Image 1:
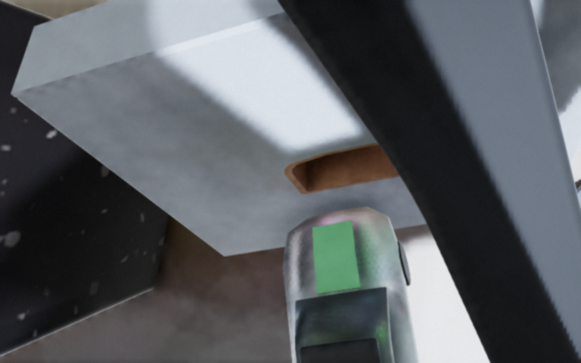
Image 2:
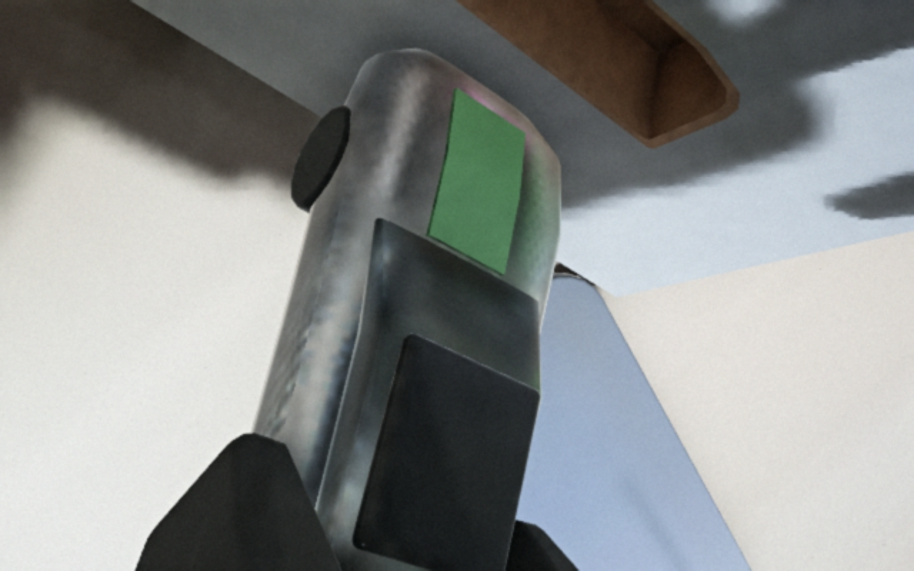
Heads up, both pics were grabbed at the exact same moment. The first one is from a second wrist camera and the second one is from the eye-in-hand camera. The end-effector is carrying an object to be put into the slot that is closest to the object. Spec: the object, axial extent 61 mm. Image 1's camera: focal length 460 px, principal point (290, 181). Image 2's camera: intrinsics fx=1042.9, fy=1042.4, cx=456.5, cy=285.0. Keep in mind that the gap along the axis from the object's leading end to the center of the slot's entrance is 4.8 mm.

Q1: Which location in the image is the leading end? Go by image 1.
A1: (336, 214)
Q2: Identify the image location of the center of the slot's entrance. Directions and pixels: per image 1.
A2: (357, 166)
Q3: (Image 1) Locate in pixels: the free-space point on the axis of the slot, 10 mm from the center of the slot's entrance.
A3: (363, 211)
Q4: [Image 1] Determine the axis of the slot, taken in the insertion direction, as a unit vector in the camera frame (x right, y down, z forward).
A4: [-0.04, -0.86, 0.50]
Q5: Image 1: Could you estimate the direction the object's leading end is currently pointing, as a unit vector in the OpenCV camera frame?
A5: [-0.08, -0.89, 0.45]
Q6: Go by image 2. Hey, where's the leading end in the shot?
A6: (471, 90)
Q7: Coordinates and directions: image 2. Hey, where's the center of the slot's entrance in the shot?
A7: (613, 51)
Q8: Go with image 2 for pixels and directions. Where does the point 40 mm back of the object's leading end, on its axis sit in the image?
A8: (360, 530)
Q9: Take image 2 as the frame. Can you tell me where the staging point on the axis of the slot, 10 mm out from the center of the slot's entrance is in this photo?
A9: (597, 146)
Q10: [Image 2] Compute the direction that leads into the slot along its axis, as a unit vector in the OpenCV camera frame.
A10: [0.19, -0.90, 0.39]
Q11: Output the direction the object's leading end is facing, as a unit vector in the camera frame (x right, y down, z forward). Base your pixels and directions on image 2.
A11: [0.22, -0.92, 0.33]
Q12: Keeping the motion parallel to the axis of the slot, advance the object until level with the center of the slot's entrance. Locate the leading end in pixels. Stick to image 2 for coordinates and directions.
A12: (480, 47)
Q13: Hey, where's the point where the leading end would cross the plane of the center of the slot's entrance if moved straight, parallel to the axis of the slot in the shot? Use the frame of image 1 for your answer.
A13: (334, 195)
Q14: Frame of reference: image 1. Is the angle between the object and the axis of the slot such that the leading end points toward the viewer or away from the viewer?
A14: Toward
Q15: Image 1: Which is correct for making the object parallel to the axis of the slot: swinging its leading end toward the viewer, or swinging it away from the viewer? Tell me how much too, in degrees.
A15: Away, 3°
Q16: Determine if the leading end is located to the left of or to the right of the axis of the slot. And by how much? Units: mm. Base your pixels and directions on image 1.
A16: Left, 5 mm
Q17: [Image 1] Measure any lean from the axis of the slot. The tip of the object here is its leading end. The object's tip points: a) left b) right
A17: a
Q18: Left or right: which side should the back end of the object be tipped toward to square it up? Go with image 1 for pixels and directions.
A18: Left
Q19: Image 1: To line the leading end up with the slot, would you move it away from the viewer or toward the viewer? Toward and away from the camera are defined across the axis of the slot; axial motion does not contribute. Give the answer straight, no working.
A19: Toward
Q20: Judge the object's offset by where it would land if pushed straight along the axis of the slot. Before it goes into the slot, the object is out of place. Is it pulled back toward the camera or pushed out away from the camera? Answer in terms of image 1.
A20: Pushed out
